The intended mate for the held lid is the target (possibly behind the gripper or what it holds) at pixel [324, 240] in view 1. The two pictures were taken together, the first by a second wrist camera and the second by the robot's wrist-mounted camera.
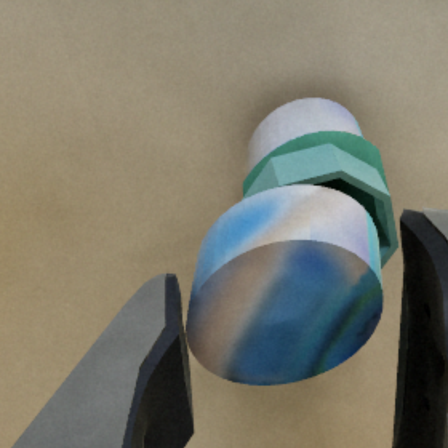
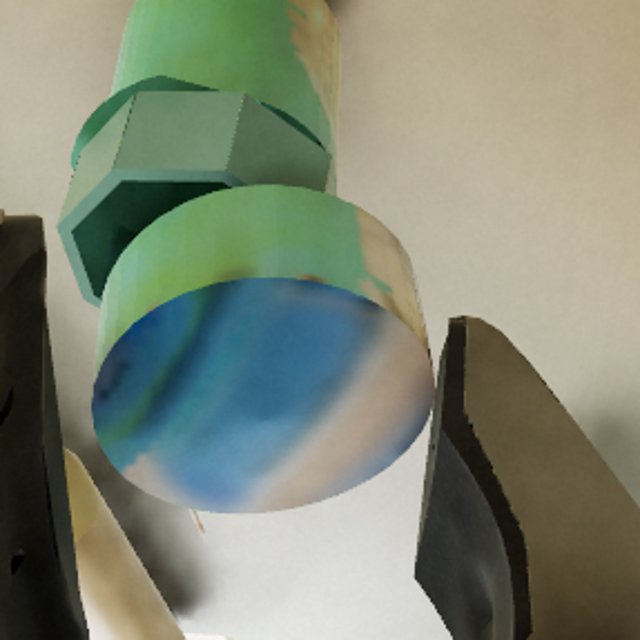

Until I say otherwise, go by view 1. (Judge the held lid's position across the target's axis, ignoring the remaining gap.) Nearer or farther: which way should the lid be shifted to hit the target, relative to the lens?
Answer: Farther
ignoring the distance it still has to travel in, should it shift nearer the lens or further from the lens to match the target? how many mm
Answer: further from the lens, 2.0 mm
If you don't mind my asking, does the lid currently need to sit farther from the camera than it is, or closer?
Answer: farther
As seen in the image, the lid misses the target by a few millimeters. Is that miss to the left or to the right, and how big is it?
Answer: To the left, 6.9 mm
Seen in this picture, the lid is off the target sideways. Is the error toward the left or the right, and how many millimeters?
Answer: Toward the left, 6.9 mm
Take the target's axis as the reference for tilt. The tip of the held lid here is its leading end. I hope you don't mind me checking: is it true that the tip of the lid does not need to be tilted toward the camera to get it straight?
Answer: Yes
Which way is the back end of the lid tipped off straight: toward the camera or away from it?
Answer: The back end is tipped away from the camera.
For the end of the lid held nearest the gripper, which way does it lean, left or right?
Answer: left
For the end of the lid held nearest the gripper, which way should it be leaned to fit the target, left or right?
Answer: right
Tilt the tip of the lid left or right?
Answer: Left
